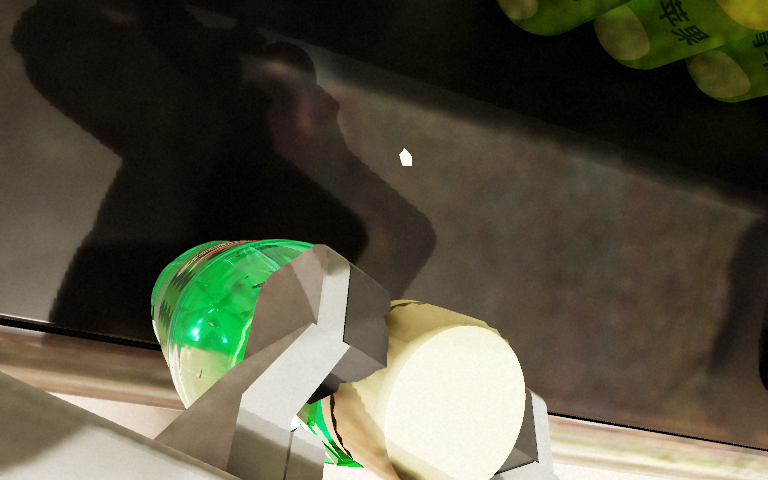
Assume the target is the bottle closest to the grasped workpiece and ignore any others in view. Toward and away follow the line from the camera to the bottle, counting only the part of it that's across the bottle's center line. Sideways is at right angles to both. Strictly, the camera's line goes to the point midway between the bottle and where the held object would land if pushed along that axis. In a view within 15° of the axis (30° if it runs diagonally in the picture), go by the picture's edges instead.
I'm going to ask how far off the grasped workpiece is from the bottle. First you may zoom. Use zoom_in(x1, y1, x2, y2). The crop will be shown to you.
zoom_in(200, 140, 540, 480)
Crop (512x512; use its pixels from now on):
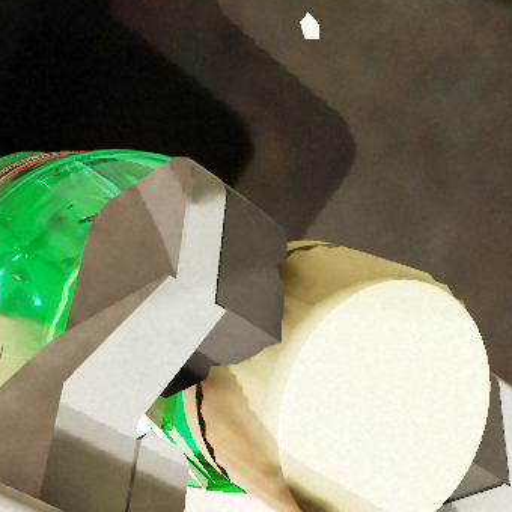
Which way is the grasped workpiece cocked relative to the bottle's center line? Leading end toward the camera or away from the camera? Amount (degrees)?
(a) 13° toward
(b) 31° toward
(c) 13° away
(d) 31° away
a
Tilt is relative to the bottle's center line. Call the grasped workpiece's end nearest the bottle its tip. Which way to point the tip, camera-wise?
Away from the camera.
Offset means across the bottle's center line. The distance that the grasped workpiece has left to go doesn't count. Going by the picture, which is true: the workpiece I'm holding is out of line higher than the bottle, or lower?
higher
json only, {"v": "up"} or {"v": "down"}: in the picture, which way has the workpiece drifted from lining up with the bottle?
{"v": "up"}
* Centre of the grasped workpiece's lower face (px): (296, 366)
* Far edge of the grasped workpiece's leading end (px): (380, 415)
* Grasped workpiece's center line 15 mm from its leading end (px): (371, 400)
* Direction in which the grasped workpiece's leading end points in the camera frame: [-0.53, -0.08, 0.85]
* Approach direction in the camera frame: [-0.34, 0.01, 0.94]
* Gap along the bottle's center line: 6.1 mm
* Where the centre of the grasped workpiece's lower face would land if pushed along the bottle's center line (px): (278, 357)
